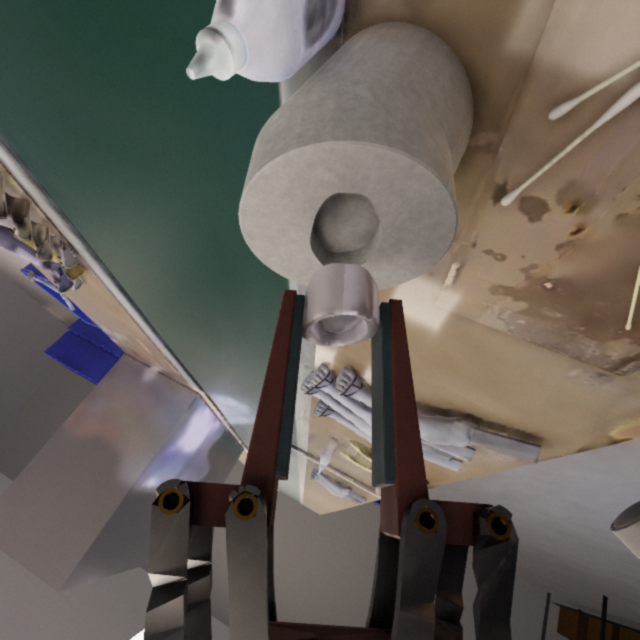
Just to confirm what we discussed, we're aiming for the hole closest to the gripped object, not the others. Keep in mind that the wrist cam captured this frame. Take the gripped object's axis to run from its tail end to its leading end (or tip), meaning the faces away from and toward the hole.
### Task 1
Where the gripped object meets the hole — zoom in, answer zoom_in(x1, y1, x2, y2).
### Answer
zoom_in(210, 130, 480, 400)
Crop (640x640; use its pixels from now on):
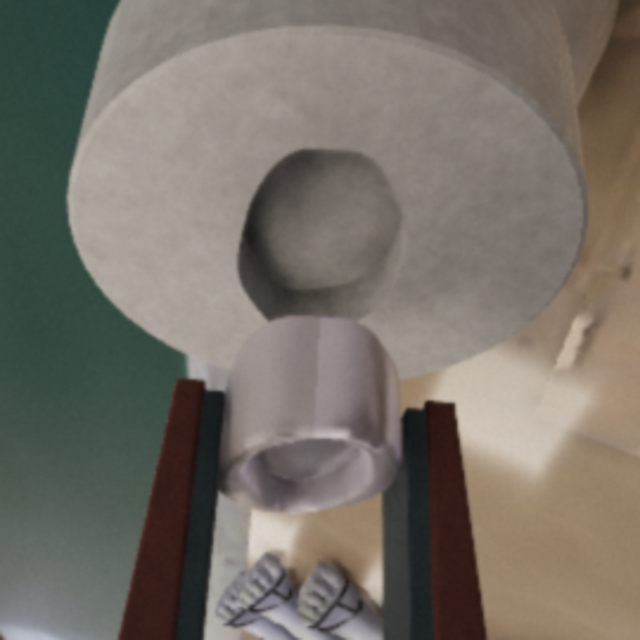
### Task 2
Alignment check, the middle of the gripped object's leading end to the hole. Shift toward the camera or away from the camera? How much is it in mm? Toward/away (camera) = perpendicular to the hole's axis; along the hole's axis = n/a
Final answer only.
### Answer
0.1 mm away
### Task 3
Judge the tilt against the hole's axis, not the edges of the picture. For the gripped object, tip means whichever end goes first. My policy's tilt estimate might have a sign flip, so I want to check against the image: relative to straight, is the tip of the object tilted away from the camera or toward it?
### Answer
The tip is tilted toward the camera.
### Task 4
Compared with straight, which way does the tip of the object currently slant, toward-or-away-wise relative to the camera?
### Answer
Toward the camera
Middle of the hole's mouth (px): x=320, y=255
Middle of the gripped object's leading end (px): x=310, y=390
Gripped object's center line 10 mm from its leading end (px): x=307, y=447
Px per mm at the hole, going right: 5.6
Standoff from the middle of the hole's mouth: 28.1 mm
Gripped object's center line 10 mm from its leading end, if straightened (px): x=307, y=444
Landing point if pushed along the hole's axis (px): x=319, y=255
